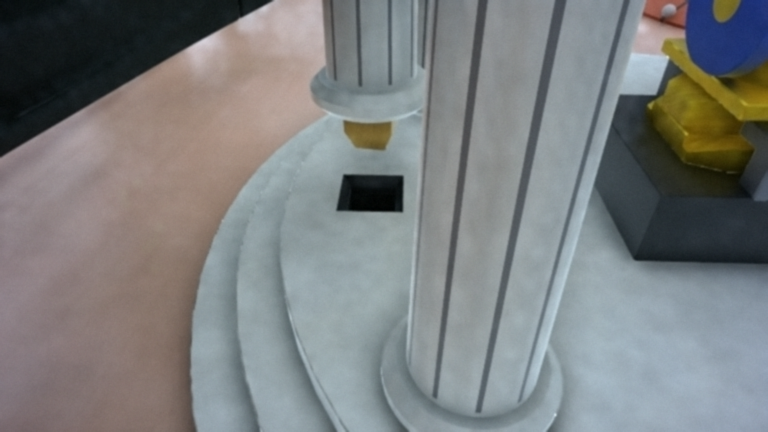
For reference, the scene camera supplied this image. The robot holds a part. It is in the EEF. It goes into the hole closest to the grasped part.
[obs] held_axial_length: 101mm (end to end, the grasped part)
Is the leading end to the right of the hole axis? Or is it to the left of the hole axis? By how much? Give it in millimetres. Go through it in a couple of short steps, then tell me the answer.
Leading end at [373, 142], hole at [371, 192]
Gap along the axis ≈ 9.8 mm
Pushed straight in, it lands at [373, 177]
Its miss has a component of 2.7 px right
Scale that way ≈ 4.08 px/mm
Offset = 2.7 / 4.08 = 0.7 mm
Answer: 0.7 mm right

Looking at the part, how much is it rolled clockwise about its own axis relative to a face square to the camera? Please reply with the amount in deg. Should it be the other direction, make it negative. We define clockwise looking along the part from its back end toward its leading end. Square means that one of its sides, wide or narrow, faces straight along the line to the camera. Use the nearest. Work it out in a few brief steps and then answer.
Across its leading end, its midline runs from [356, 141] to [390, 144]
Square to the camera, that would run from [355, 142] to [390, 142]
So it's rolled about 13° clockwise
Answer: +13

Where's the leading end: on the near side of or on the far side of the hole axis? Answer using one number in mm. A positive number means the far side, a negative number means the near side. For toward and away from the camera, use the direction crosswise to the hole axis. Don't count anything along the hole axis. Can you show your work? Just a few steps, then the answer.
Leading end at [373, 142], hole at [371, 192]
Gap along the axis ≈ 9.8 mm
Pushed straight in, it lands at [373, 177]
Its miss has a component of 15.0 px to the far side
Scale that way ≈ 2.31 px/mm
Offset = 15.0 / 2.31 = 6.5 mm
Answer: +6.5

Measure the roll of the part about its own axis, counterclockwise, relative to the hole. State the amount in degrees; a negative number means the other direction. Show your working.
Across its leading end, its midline runs from [356, 141] to [390, 144]
Matched to the hole, that would run from [355, 142] to [390, 142]
So it's rolled about 9° clockwise
Answer: -9

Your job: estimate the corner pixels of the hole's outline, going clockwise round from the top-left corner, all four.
[344, 175], [401, 176], [401, 211], [338, 209]

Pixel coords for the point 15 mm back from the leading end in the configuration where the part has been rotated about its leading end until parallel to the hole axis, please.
[371, 82]
